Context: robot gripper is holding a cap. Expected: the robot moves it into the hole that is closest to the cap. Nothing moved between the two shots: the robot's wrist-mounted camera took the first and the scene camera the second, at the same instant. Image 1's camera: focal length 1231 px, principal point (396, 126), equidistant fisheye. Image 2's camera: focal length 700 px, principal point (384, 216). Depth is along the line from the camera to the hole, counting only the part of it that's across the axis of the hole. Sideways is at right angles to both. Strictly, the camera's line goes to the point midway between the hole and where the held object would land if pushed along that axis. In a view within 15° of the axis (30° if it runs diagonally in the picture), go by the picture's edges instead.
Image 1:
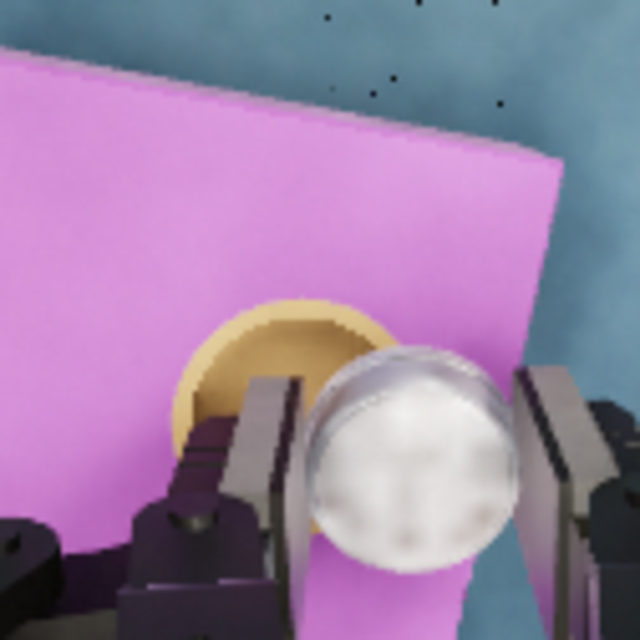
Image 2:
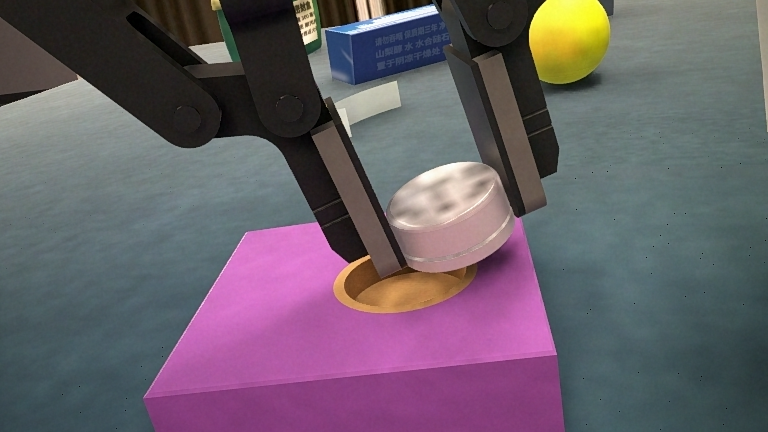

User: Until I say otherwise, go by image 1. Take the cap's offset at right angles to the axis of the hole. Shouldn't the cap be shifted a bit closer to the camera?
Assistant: Yes
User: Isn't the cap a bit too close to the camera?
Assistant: No
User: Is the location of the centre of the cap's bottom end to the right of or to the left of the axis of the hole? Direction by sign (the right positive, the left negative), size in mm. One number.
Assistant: 11.4
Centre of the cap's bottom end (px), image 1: (409, 442)
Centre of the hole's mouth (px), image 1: (298, 421)
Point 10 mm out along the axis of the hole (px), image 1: (311, 447)
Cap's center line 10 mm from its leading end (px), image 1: (412, 476)
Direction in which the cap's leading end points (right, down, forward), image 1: [-0.03, -0.20, 0.98]
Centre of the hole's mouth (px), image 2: (404, 274)
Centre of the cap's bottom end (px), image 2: (457, 235)
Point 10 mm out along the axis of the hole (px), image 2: (397, 236)
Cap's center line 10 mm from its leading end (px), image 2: (443, 199)
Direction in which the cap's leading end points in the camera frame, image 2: [0.36, 0.81, 0.46]
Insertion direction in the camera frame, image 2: [0.18, 0.91, 0.37]
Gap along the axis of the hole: 7.7 mm
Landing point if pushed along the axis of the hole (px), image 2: (461, 264)
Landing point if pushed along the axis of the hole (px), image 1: (396, 423)
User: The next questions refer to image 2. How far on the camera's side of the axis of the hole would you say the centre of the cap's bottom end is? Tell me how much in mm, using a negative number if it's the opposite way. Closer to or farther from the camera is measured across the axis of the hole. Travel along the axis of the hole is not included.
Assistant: -0.3
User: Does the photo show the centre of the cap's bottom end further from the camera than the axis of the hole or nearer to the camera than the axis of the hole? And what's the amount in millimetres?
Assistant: 0.3 mm further
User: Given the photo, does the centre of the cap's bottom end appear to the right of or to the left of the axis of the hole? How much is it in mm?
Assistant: 13.6 mm right
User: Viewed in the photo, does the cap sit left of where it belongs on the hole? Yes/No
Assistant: No
